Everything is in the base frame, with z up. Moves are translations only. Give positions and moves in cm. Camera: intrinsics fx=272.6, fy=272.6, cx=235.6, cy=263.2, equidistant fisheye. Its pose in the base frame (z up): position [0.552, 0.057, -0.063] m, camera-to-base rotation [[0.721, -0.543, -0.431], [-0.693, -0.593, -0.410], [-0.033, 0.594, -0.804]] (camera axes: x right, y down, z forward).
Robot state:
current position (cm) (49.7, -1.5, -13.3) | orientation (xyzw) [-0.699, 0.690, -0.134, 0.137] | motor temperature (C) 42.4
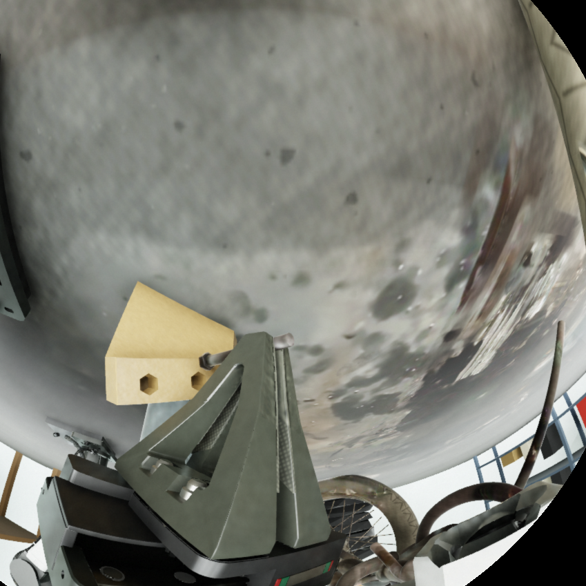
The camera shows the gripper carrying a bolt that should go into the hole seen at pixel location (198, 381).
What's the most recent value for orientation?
[-0.699, 0.690, -0.134, 0.137]

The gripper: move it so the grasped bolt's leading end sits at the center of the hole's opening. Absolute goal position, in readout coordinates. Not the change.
(49.0, -1.8, -12.6)
